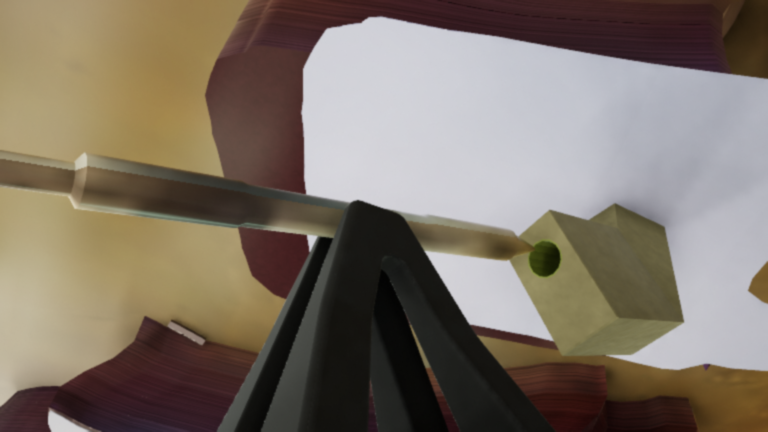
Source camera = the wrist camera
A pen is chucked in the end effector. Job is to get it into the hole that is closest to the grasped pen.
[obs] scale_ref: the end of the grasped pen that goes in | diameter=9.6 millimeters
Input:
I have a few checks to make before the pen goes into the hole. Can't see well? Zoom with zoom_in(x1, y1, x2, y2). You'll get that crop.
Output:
zoom_in(460, 200, 590, 330)
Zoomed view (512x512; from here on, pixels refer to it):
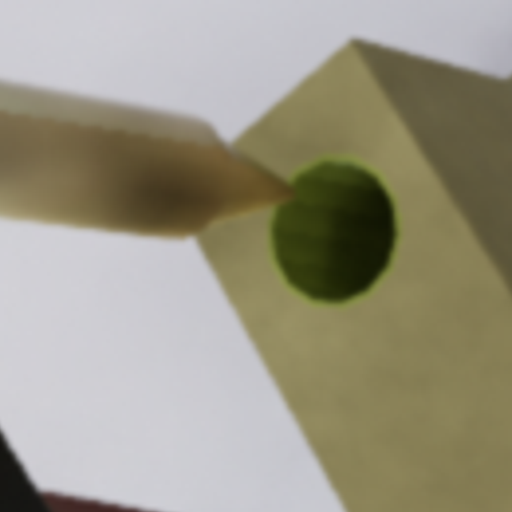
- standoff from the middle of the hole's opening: 0.8 mm
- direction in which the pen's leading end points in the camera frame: [0.79, 0.13, 0.60]
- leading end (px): (290, 193)
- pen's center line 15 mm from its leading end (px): (161, 173)
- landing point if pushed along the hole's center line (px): (296, 194)
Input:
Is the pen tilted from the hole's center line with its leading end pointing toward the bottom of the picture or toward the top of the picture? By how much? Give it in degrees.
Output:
up, 1°
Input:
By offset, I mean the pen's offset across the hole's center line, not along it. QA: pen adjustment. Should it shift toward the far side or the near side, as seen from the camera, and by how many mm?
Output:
Near side, 3.8 mm
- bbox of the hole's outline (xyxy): [272, 161, 395, 302]
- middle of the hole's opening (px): (332, 231)
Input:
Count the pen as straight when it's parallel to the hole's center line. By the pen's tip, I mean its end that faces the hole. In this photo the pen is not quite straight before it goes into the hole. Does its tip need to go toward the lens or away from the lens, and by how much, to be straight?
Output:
Away from the lens, 3°
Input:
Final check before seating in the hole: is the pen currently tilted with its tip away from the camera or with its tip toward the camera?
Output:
It is tilted with its tip 3° toward the camera.
